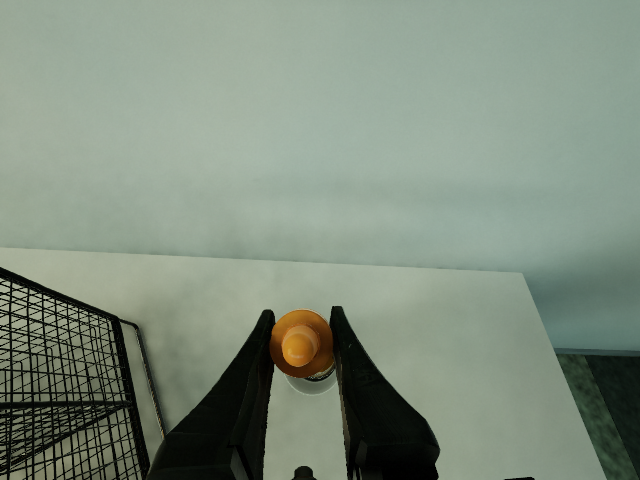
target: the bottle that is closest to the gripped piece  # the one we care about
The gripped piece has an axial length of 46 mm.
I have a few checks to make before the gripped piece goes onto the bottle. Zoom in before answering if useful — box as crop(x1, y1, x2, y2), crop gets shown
crop(240, 260, 360, 380)
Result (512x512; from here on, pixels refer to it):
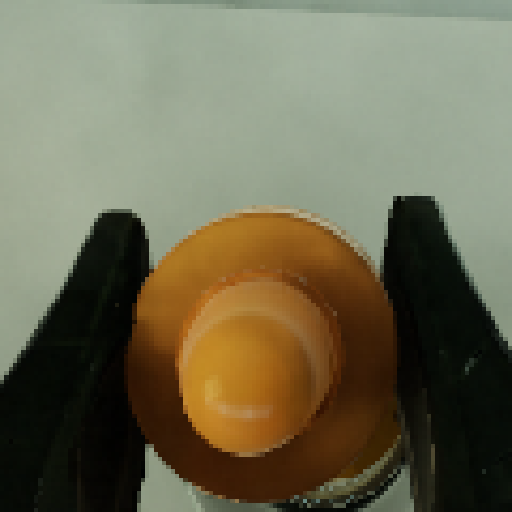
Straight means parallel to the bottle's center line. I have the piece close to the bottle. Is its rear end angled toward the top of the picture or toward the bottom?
Bottom
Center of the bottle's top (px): (329, 388)
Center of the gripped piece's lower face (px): (268, 336)
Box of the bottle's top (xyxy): [248, 304, 408, 478]
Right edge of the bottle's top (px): (410, 389)
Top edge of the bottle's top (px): (329, 303)
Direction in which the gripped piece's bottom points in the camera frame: [-0.03, 0.27, 0.96]
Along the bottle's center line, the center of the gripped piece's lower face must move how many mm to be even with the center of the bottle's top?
Hard to tell when looking along the axis: roughly 38 to 57 mm. A look from the side would help.
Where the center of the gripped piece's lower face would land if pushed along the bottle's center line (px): (266, 376)
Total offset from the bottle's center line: 10.2 mm
